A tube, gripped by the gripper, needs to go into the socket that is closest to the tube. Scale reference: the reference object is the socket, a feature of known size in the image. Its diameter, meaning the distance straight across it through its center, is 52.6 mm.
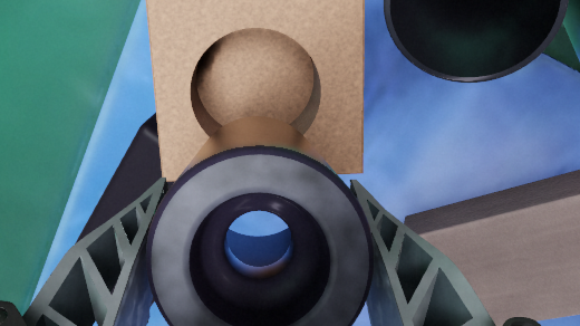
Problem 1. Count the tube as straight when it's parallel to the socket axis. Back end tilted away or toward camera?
toward

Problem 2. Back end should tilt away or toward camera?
away

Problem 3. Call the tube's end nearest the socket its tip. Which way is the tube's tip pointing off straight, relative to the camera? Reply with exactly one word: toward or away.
away

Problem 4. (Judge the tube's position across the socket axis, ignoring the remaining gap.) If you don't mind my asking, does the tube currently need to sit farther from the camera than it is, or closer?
closer

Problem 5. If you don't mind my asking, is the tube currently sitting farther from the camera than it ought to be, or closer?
farther

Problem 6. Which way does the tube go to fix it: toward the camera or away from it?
Toward the camera, 34.8 mm.
